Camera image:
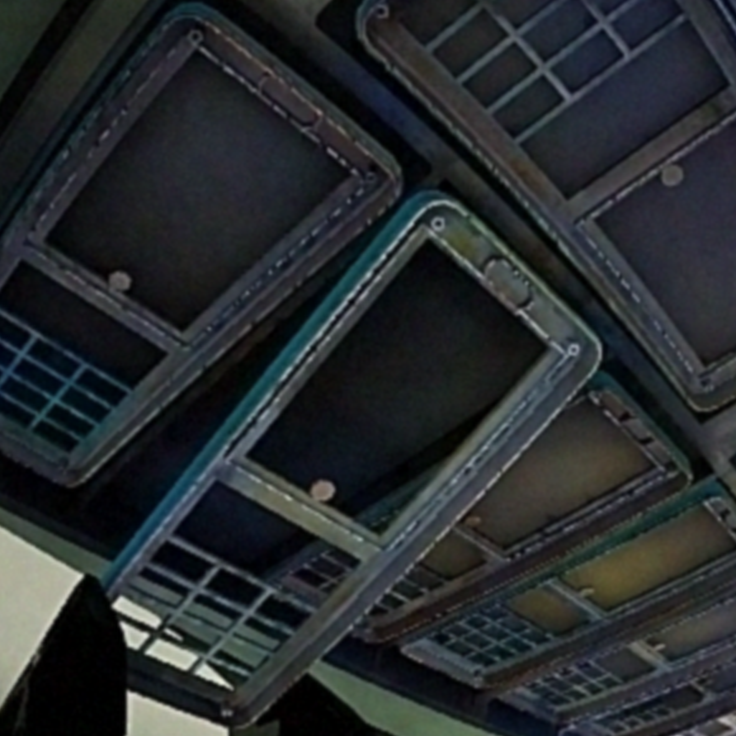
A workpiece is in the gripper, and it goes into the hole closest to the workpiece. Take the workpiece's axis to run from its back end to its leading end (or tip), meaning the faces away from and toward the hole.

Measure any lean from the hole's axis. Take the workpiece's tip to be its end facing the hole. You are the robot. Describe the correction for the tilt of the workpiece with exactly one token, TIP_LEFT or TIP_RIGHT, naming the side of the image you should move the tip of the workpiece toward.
TIP_RIGHT
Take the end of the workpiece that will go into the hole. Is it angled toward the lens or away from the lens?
Away from the lens
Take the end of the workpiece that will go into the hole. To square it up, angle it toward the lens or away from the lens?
Toward the lens
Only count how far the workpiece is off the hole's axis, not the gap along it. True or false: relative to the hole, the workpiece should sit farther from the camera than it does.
True
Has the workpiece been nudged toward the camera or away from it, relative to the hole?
Toward it
